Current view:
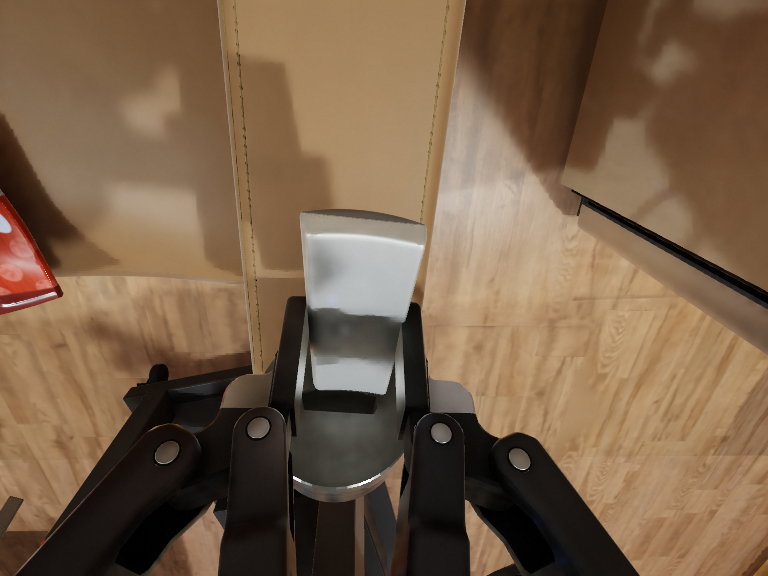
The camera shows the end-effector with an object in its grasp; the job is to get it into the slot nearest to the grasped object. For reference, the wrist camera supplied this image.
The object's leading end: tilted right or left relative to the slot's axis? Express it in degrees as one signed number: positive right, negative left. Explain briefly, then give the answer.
Leading end at (350, 384)
50 mm back along its center line: (356, 317)
If it were straight, that would be at (355, 326)
The difference has a component of 1.2 px right
At about 3.16 px/mm, that's 1.2 / 3.16 = 0.4 mm
Its rear end leans asin(0.4 / 50) = 0° that way
So: 0
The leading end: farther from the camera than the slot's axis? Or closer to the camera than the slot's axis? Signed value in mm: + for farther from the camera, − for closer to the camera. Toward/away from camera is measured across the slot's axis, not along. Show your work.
Leading end at (350, 384), slot at (338, 399)
Gap along the axis ≈ 9.1 mm
Pushed straight in, it lands at (349, 391)
Its miss has a component of 7.6 px farther from the camera
Scale that way ≈ 2.25 px/mm
Offset = 7.6 / 2.25 = 3.4 mm
So: 3.4
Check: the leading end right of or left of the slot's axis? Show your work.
Leading end at (350, 384), slot at (338, 399)
Gap along the axis ≈ 9.1 mm
Pushed straight in, it lands at (349, 391)
Its miss has a component of 10.9 px right
Scale that way ≈ 2.31 px/mm
Offset = 10.9 / 2.31 = 4.7 mm
So: Right
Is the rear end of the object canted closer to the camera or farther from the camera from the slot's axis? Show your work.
If it were straight, the object would be seen about 21° from end-on
It's seen about 25° from end-on
Its rear end leans 25 - 21 = 4° farther from the camera, so its leading end points closer to the camera
So: Farther
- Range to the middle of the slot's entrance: 17.8 cm
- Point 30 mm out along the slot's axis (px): (339, 372)
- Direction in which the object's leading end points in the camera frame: [-0.10, 0.62, 0.78]
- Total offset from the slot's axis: 5.8 mm
